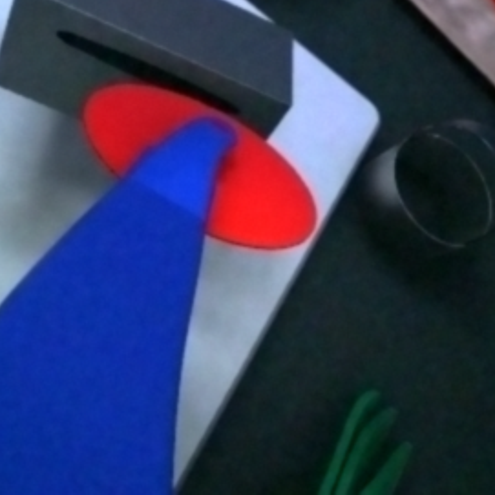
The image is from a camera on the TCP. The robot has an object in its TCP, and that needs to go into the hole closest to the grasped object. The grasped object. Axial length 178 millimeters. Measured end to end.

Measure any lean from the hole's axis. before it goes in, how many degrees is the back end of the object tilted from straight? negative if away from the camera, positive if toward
+19°
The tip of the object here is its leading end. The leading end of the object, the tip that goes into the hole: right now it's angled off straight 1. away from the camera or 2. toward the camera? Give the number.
1
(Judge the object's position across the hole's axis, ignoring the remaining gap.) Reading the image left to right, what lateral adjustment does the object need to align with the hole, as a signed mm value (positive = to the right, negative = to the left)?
-22 mm
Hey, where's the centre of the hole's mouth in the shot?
(150, 74)
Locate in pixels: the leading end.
(213, 109)
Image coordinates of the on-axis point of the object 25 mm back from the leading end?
(206, 145)
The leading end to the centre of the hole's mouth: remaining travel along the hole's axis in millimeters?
11 mm
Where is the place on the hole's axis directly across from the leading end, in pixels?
(142, 95)
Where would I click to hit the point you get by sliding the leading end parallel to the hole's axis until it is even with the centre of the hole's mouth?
(218, 86)
